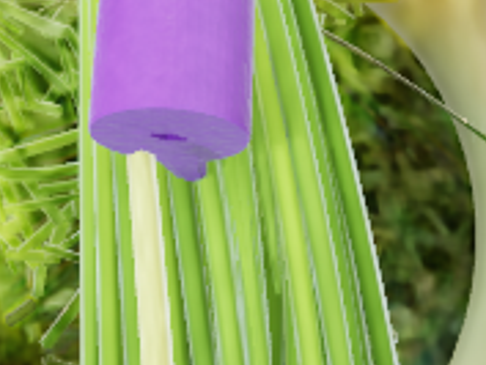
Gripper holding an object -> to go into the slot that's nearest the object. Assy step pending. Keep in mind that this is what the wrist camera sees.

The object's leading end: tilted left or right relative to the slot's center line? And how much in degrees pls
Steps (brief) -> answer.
Leading end at (140, 150)
20 mm back along its center line: (147, 283)
If it were straight, that would be at (130, 285)
The difference has a component of 16.1 px right
At about 7.24 px/mm, that's 16.1 / 7.24 = 2.2 mm
Its back end leans asin(2.2 / 20) = 6° that way, so its leading end points left
Final answer: 6° left
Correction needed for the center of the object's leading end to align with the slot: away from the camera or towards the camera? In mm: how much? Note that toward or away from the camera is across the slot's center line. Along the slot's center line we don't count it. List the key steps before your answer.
Leading end at (140, 150), slot at (169, 137)
Gap along the axis ≈ 5.1 mm
Pushed straight in, it lands at (142, 117)
Its miss has a component of 17.6 px towards the camera
Scale that way ≈ 2.3 px/mm
Offset = 17.6 / 2.3 = 7.7 mm
Final answer: 7.7 mm away
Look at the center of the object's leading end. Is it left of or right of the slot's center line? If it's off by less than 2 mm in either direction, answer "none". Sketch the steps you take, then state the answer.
Leading end at (140, 150), slot at (169, 137)
Gap along the axis ≈ 5.1 mm
Pushed straight in, it lands at (142, 117)
Its miss has a component of 27.6 px left
Scale that way ≈ 6.75 px/mm
Offset = 27.6 / 6.75 = 4.1 mm
Final answer: left
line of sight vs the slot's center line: 70°
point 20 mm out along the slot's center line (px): (160, 262)
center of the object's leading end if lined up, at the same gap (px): (167, 168)
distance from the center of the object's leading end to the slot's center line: 8.7 mm
